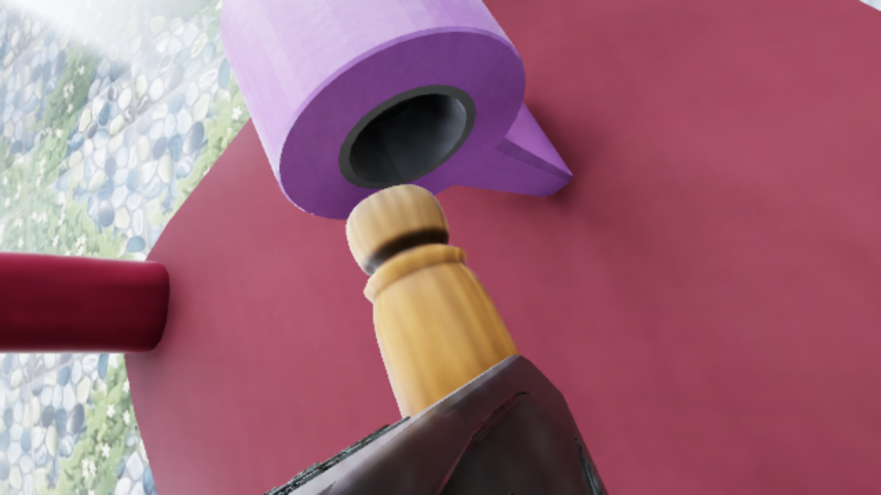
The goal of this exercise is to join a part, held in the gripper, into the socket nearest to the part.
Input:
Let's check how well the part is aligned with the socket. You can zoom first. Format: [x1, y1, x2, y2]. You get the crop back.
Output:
[100, 0, 590, 490]
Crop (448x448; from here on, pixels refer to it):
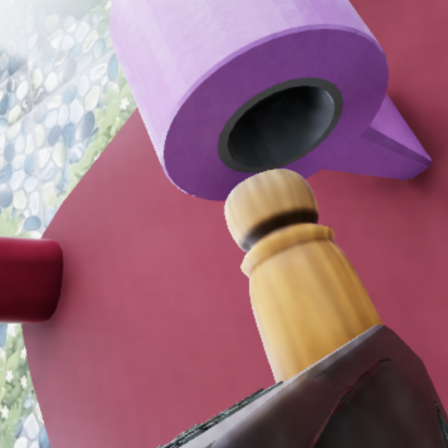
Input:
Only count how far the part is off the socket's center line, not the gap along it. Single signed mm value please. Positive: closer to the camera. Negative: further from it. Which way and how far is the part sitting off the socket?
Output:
-3.6
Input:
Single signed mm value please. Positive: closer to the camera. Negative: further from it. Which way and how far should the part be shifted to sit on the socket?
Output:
3.6
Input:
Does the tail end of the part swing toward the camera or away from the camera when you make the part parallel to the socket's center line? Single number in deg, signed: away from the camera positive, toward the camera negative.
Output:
0
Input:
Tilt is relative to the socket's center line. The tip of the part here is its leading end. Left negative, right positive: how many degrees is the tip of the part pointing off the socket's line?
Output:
4°
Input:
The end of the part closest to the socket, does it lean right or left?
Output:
It leans right.
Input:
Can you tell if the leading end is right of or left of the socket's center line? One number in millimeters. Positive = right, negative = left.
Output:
-9.2
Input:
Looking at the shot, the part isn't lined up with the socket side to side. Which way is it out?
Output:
Left
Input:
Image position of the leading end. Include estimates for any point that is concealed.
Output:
[262, 189]
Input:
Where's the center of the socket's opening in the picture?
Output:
[282, 129]
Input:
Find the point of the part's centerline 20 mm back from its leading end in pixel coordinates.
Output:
[298, 277]
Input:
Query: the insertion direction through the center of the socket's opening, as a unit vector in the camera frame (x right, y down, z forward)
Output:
[-0.43, -0.82, 0.37]
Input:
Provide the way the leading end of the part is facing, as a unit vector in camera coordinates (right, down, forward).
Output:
[-0.38, -0.85, 0.36]
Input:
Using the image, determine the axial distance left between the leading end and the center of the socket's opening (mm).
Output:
8.2
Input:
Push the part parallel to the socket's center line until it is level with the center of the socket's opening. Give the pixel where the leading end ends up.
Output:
[247, 158]
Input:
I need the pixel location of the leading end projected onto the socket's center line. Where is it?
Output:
[299, 161]
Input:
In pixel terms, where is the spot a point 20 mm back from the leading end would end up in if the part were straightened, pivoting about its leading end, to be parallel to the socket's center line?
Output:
[304, 274]
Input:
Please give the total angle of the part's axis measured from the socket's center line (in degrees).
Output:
4
